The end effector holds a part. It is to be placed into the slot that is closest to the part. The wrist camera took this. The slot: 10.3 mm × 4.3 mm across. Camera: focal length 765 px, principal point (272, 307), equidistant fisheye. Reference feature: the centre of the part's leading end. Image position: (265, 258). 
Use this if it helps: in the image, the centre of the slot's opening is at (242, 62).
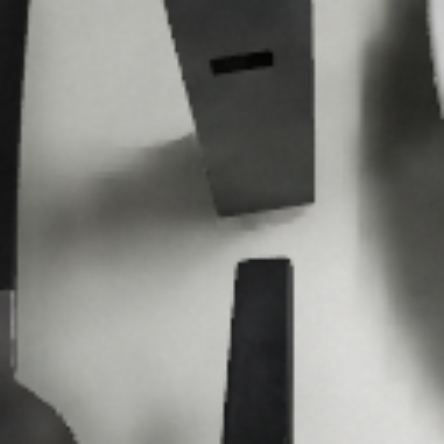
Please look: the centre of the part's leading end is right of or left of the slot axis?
Left

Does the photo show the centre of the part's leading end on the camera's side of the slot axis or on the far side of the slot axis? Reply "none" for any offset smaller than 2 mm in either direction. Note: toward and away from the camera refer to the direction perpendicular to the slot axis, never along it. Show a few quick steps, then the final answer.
Leading end at (265, 258), slot at (242, 62)
Gap along the axis ≈ 32.4 mm
Pushed straight in, it lands at (238, 88)
Its miss has a component of 24.7 px away from the camera
Scale that way ≈ 3.65 px/mm
Offset = 24.7 / 3.65 = 6.8 mm
Answer: Far side

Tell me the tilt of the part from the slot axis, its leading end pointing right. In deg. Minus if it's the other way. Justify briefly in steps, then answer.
Leading end at (265, 258)
20 mm back along its center line: (259, 386)
If it were straight, that would be at (285, 386)
The difference has a component of 25.5 px left
At about 7.06 px/mm, that's 25.5 / 7.06 = 3.6 mm
Its tail end leans asin(3.6 / 20) = 10° that way, so its leading end points right
Answer: 10

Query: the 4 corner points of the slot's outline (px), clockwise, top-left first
(209, 59), (272, 49), (274, 66), (212, 75)

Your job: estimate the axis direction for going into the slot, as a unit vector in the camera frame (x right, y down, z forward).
[-0.15, -0.92, 0.35]

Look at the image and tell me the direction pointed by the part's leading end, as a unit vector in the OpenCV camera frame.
[0.04, -0.92, 0.38]

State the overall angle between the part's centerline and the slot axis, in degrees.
11

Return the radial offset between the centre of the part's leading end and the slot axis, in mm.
6.9
